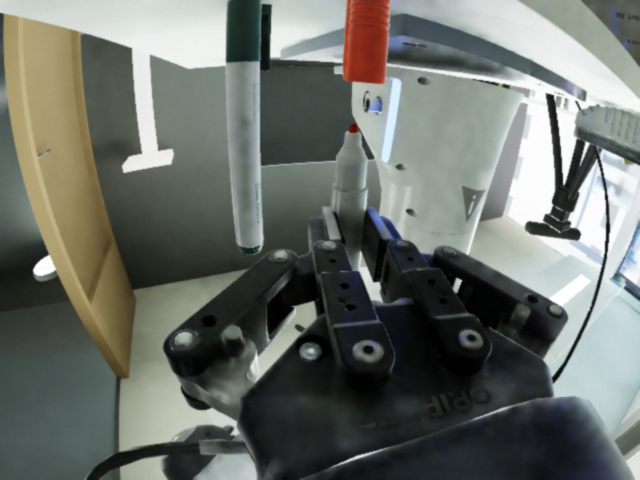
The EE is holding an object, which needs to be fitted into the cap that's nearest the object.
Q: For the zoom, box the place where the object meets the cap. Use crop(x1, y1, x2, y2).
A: crop(280, 60, 410, 190)
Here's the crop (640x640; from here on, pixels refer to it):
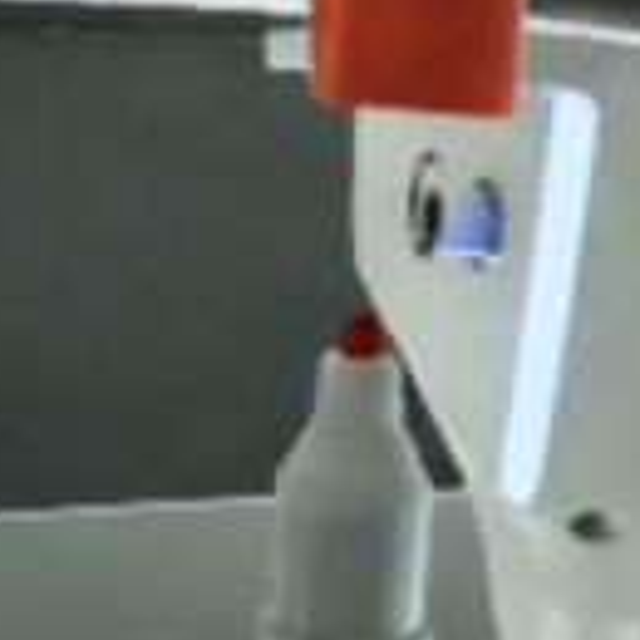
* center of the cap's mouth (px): [418, 109]
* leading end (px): [363, 314]
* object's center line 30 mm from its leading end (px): [345, 618]
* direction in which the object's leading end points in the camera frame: [0.02, -0.85, -0.53]
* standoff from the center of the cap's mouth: 19 mm
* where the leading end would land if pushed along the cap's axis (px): [375, 106]
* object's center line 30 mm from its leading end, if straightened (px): [342, 621]
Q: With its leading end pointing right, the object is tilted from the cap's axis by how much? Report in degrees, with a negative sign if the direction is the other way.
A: 0
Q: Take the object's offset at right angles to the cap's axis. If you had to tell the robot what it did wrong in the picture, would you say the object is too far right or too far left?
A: I'd say it's too far left.
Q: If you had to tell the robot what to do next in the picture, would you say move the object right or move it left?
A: I'd say move it right.
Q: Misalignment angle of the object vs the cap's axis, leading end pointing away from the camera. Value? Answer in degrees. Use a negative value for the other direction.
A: -2
